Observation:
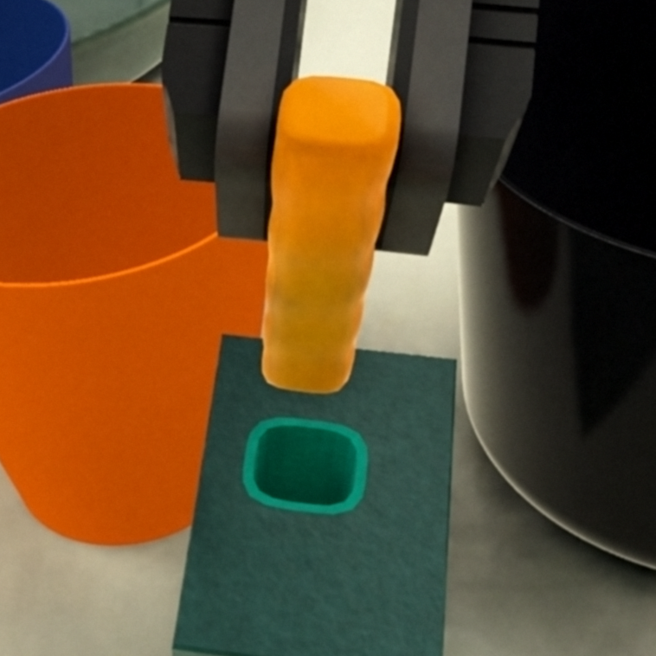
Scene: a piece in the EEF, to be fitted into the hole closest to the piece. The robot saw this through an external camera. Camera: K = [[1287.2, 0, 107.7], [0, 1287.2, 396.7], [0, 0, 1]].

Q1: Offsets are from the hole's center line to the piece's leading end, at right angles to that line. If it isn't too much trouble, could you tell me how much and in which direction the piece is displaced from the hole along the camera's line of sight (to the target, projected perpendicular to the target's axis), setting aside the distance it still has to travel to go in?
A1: 4.0 mm toward the camera
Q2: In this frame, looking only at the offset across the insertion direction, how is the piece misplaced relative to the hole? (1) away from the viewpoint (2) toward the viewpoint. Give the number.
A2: 2
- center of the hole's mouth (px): (305, 464)
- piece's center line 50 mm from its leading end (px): (333, 140)
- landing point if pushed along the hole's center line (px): (291, 486)
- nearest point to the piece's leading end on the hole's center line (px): (321, 340)
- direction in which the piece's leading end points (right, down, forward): [0.09, 0.40, 0.91]
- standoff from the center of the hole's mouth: 34.3 mm
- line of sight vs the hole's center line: 28.8°
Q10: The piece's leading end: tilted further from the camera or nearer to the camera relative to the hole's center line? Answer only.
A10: further
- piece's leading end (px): (305, 364)
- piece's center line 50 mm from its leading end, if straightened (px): (337, 84)
